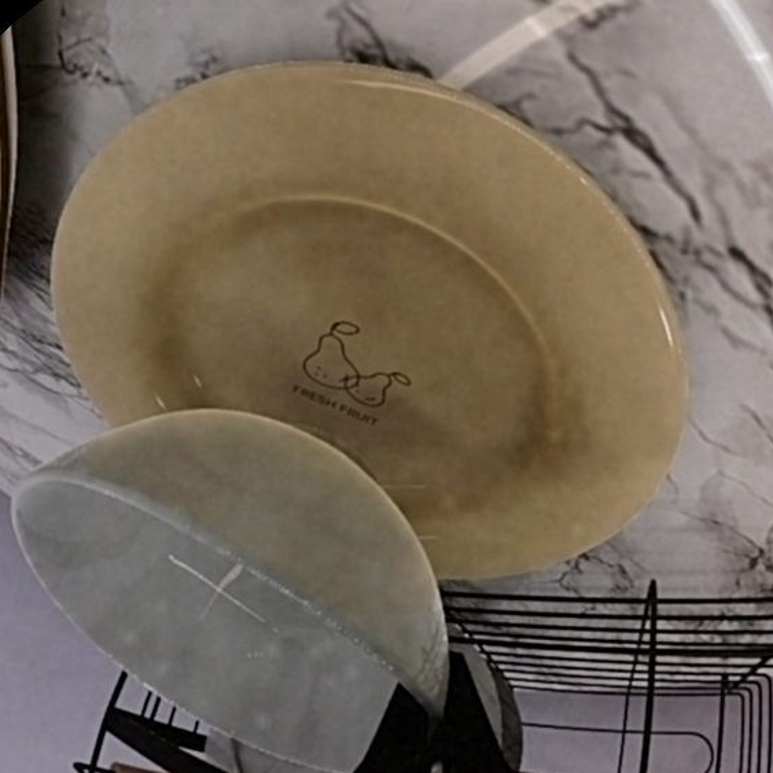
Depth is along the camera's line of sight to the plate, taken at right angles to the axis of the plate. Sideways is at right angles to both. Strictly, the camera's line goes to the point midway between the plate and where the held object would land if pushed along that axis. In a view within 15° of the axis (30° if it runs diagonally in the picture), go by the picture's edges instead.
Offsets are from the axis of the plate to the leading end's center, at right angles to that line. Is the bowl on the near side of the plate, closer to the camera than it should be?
No

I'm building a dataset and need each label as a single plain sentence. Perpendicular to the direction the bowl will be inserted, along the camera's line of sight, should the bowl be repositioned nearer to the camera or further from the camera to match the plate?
It should be repositioned nearer to the camera.

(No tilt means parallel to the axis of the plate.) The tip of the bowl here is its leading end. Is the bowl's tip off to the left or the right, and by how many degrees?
The right, 9°

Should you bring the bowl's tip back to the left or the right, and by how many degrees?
The left, 9°

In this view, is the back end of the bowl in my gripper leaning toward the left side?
Yes

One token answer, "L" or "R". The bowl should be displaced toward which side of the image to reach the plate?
L

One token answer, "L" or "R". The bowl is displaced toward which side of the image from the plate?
R

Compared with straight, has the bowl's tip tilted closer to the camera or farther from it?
Farther from the camera.
